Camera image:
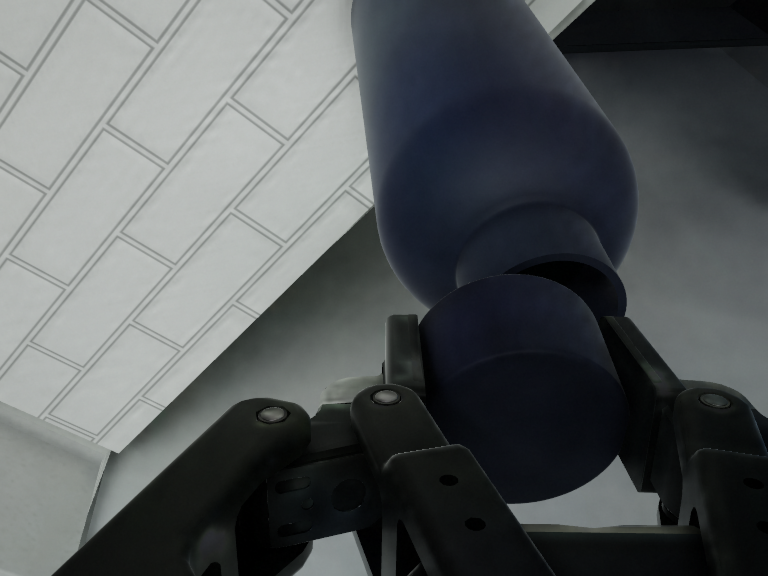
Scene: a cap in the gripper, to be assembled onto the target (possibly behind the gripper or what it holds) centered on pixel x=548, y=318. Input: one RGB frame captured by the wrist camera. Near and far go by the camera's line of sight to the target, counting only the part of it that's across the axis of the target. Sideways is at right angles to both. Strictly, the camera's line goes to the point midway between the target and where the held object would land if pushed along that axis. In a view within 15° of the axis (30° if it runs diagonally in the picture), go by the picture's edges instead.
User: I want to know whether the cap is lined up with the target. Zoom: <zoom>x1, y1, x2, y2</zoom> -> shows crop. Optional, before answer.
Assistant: <zoom>280, 160, 660, 540</zoom>
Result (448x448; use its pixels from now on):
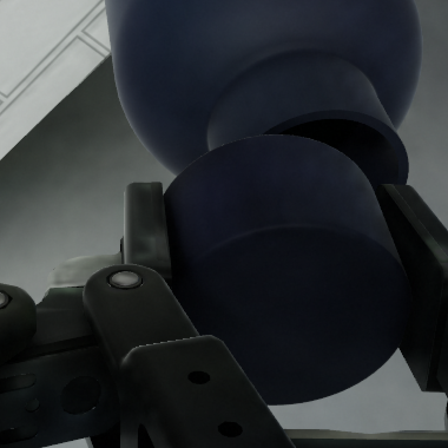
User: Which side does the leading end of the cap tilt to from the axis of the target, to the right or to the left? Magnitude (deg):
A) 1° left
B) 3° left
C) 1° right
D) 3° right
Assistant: D
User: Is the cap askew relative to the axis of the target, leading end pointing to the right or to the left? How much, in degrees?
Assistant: right, 3°
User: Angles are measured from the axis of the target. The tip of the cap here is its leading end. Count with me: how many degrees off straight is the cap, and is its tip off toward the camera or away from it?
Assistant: 5 degrees, away from the camera.
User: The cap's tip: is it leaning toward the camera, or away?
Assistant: away
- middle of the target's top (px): [316, 186]
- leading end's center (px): [264, 225]
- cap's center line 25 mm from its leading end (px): [284, 318]
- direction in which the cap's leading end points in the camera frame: [0.00, -0.56, 0.83]
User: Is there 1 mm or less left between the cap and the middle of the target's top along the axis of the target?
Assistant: no
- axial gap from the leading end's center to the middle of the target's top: 7.0 mm
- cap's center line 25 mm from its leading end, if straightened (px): [294, 325]
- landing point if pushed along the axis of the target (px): [257, 201]
